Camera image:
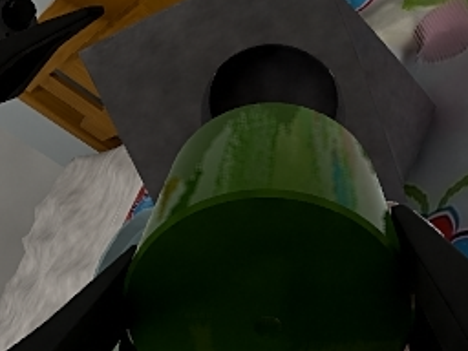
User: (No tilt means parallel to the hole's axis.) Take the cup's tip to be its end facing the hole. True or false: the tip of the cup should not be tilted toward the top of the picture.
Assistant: True
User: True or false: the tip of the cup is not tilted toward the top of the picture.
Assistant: False
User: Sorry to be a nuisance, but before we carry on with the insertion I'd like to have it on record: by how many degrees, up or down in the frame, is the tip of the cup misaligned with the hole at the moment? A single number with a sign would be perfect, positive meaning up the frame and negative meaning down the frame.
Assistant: +5°
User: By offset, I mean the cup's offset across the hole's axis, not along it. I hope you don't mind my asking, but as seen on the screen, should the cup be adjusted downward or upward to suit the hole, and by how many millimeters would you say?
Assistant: Upward, 7 mm
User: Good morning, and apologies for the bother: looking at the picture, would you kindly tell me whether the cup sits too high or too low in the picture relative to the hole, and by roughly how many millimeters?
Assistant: Too low, by 7 mm
